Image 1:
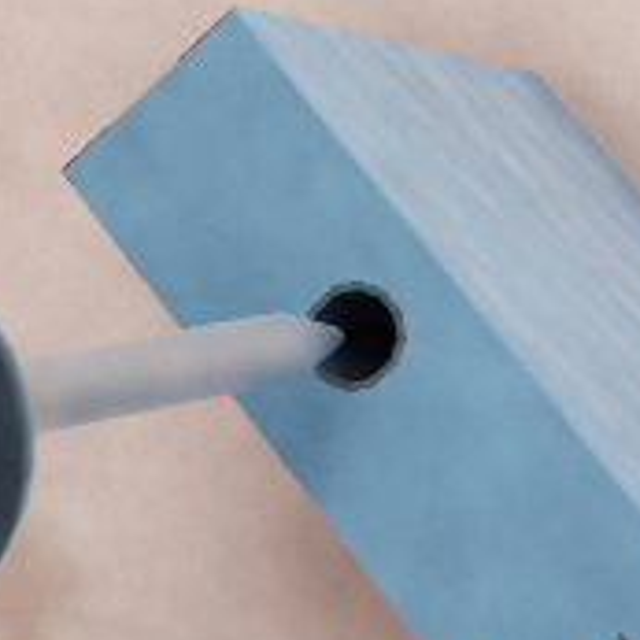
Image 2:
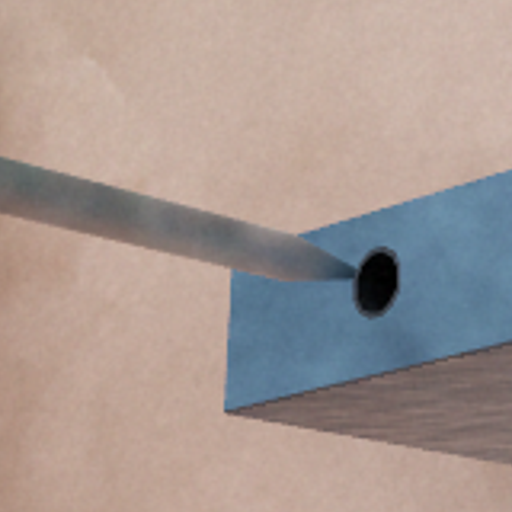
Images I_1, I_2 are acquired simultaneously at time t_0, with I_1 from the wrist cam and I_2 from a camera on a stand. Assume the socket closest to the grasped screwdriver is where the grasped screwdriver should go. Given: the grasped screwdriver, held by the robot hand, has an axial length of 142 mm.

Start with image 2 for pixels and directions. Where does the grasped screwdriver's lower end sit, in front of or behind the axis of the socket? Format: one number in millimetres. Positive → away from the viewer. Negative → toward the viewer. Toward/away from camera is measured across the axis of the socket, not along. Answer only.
0
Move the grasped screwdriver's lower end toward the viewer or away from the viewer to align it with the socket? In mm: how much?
0 mm
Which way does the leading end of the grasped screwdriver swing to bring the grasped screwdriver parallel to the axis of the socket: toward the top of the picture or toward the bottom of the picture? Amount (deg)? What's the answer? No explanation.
Down, 1°
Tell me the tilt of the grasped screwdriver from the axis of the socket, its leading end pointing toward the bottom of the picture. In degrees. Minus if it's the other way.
-1
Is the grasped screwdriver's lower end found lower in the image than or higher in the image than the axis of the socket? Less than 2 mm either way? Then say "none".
none
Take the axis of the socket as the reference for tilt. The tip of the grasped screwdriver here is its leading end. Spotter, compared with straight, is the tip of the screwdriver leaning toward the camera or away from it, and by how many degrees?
Away from the camera, 8°
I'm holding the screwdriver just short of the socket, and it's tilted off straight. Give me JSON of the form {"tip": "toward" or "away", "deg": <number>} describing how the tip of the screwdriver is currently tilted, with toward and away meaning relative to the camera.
{"tip": "away", "deg": 8}
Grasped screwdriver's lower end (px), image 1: (334, 336)
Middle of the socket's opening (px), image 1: (353, 336)
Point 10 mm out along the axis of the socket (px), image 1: (276, 328)
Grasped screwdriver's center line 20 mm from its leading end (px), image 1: (183, 369)
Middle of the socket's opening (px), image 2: (376, 282)
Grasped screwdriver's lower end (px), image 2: (351, 272)
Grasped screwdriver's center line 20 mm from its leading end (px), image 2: (179, 233)
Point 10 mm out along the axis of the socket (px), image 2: (287, 259)
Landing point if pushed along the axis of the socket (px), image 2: (379, 280)
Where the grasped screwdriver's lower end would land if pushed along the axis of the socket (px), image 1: (359, 339)
